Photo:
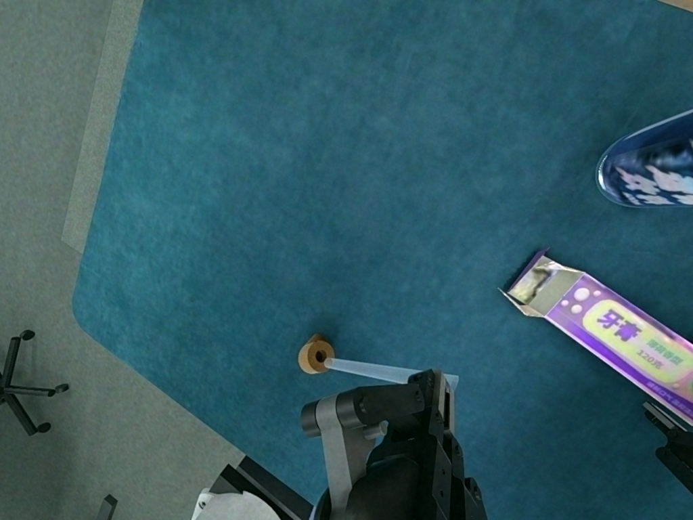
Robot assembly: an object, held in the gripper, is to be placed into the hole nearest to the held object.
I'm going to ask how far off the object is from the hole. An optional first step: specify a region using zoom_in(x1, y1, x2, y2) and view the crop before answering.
zoom_in(280, 300, 380, 400)
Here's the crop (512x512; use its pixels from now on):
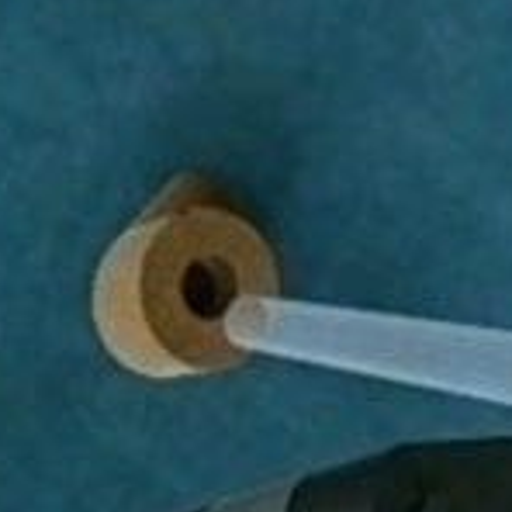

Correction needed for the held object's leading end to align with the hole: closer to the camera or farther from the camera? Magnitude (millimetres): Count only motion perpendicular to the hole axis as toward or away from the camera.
3 mm closer

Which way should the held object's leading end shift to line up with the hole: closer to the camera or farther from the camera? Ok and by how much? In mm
3 mm closer

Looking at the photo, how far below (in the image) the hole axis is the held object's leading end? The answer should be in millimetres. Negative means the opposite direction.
9

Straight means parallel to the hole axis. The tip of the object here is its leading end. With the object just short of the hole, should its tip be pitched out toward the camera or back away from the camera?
Out toward the camera

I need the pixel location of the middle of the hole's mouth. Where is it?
(209, 286)

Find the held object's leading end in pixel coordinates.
(246, 321)

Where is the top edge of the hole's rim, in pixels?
(204, 254)

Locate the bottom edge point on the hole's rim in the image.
(215, 319)

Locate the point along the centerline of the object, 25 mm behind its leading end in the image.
(297, 329)

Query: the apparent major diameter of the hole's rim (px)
67

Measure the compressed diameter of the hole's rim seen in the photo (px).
57

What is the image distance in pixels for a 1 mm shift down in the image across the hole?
4.6

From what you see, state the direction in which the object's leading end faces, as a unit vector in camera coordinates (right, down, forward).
[-0.47, 0.23, 0.85]

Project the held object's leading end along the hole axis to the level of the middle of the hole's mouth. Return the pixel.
(226, 324)
